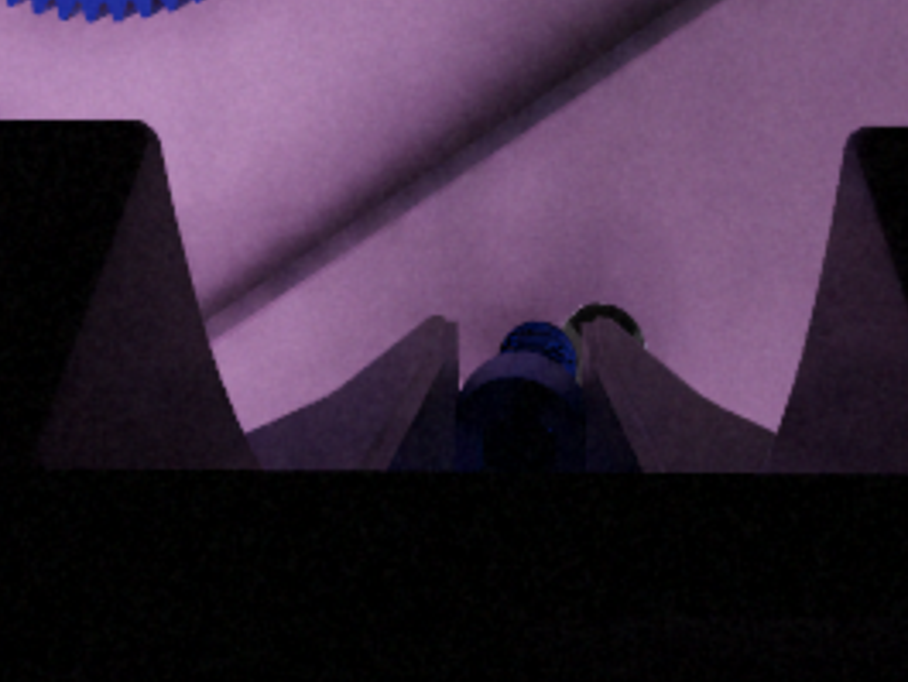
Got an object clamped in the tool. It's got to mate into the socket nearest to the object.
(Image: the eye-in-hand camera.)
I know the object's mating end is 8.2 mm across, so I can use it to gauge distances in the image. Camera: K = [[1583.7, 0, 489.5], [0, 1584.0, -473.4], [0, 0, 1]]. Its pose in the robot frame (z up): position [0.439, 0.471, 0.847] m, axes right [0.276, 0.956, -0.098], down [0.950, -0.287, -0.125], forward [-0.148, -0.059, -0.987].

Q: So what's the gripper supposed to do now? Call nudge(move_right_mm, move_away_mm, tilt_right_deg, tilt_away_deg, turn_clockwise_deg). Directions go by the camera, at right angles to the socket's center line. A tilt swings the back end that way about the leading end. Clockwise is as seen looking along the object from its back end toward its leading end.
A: nudge(6.4, 0.2, 1, 5, 0)
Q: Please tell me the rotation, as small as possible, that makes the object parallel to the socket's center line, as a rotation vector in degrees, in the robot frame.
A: [1, 5, 0]
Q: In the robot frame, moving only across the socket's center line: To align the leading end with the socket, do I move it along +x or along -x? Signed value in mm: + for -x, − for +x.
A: -2.7
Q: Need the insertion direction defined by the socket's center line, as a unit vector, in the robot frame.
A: [0.00, 0.00, -1.00]
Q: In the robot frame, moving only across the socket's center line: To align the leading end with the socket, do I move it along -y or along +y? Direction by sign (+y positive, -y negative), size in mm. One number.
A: 5.8
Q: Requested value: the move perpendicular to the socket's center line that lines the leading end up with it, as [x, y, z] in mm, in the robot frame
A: [2.7, 5.8, 0.0]
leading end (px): (537, 363)
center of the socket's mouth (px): (601, 350)
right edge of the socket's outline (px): (644, 357)
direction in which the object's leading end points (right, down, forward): [0.10, 0.22, 0.97]
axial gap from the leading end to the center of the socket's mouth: 6.9 mm
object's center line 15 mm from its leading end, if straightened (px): (526, 427)
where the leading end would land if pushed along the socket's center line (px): (542, 337)
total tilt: 5°
